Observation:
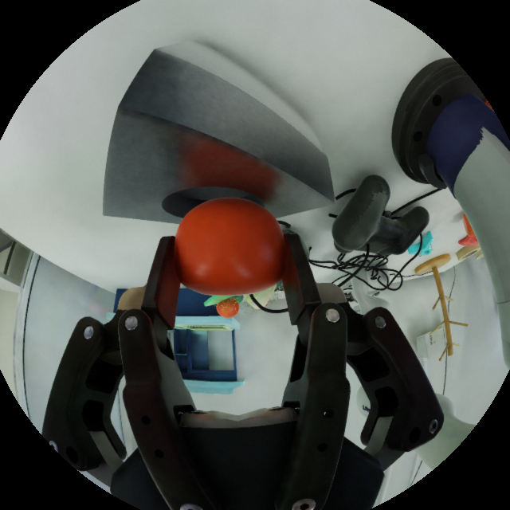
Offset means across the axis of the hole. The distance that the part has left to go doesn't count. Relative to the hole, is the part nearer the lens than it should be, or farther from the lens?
Nearer

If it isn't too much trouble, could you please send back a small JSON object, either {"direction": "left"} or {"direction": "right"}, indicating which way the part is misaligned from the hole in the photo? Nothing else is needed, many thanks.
{"direction": "right"}

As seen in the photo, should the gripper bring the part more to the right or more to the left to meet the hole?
It should bring it more to the left.

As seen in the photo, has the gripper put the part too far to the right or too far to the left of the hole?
It has put it too far to the right.
